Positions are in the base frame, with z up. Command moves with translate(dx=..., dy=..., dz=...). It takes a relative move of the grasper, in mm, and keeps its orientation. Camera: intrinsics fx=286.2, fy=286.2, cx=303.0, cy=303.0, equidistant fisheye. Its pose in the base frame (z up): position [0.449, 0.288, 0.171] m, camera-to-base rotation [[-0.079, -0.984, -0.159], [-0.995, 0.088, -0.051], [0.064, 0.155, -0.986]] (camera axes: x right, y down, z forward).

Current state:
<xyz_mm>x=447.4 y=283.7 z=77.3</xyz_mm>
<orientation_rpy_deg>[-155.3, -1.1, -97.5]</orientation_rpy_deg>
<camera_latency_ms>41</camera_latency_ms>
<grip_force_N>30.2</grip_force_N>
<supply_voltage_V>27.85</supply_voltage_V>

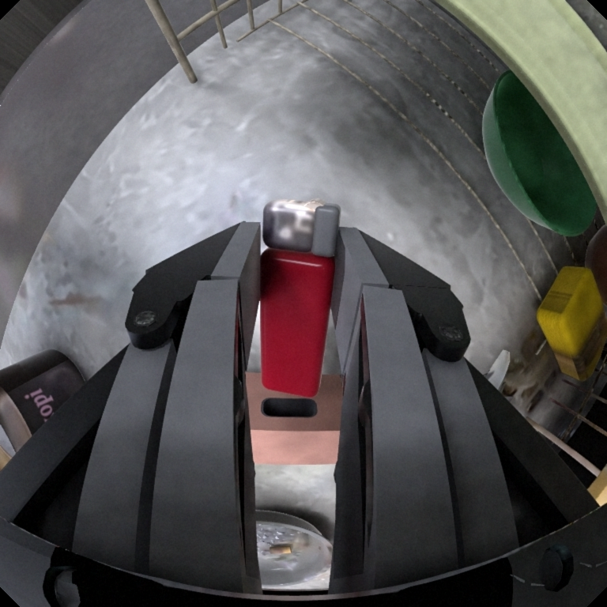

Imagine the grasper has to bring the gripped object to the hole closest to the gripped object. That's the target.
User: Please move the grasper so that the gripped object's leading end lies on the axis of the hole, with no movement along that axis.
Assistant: translate(dx=2.2, dy=-0.4, dz=-5.9)
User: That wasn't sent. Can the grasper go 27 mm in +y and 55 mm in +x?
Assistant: translate(dx=55.0, dy=27.0, dz=0.0)
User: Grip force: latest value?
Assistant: 30.2 N
